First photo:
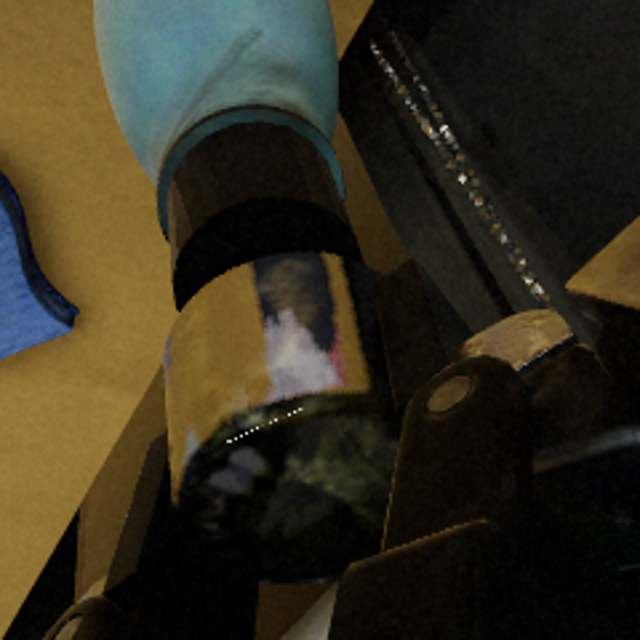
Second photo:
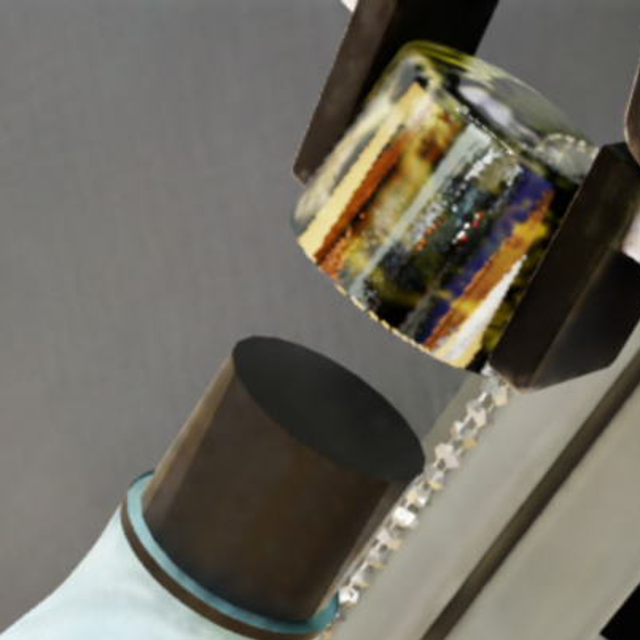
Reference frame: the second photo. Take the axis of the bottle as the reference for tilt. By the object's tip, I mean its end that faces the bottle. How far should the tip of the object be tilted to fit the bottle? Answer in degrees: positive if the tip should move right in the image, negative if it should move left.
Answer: +3°
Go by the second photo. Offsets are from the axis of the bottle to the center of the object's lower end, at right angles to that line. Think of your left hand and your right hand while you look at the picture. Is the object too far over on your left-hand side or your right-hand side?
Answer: It's too far over on the left-hand side.
